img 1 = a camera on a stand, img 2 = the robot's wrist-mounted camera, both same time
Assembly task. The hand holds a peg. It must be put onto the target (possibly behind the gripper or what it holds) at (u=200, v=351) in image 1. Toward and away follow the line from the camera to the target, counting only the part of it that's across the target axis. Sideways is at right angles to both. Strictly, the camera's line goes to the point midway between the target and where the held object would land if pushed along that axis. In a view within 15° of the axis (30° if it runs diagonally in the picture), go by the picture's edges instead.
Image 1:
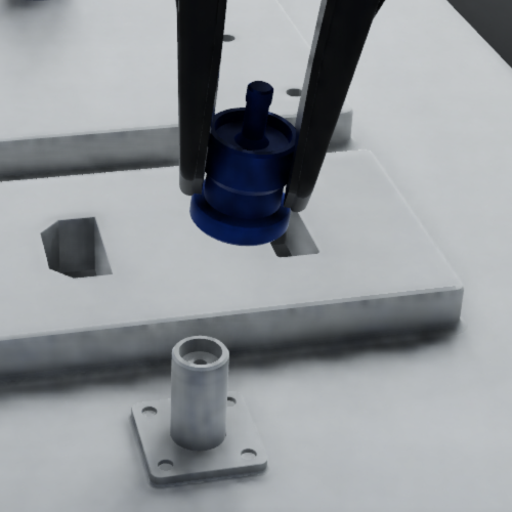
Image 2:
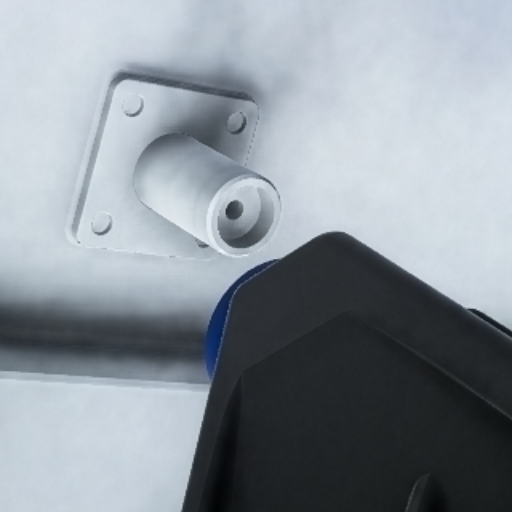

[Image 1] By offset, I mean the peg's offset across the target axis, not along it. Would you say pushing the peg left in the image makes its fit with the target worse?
No
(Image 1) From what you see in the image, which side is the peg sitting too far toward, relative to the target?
The right
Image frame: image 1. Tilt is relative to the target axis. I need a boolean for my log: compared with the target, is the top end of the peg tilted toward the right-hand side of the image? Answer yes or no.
yes
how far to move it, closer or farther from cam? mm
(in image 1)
closer, 7.2 mm
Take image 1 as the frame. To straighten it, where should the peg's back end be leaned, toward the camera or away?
It should be leaned away from the camera.
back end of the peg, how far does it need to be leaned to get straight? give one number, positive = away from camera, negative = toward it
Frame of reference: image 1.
+3°
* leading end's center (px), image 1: (238, 218)
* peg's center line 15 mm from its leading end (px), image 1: (253, 128)
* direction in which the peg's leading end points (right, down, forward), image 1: [-0.12, 0.83, 0.54]
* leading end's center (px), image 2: (277, 337)
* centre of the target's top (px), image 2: (246, 217)
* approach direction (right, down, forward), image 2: [-0.55, -0.26, 0.79]
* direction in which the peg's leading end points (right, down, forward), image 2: [-0.50, -0.18, 0.84]
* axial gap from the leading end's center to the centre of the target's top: 18.3 mm
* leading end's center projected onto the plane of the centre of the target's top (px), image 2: (173, 267)
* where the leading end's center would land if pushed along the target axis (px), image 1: (234, 323)
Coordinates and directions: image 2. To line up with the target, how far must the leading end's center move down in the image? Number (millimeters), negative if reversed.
-7.6
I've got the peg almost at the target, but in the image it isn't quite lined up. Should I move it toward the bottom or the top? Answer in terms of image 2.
top
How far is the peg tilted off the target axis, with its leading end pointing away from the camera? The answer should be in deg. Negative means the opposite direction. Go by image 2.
+6
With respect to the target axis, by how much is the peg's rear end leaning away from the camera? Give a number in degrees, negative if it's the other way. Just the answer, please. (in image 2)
-6
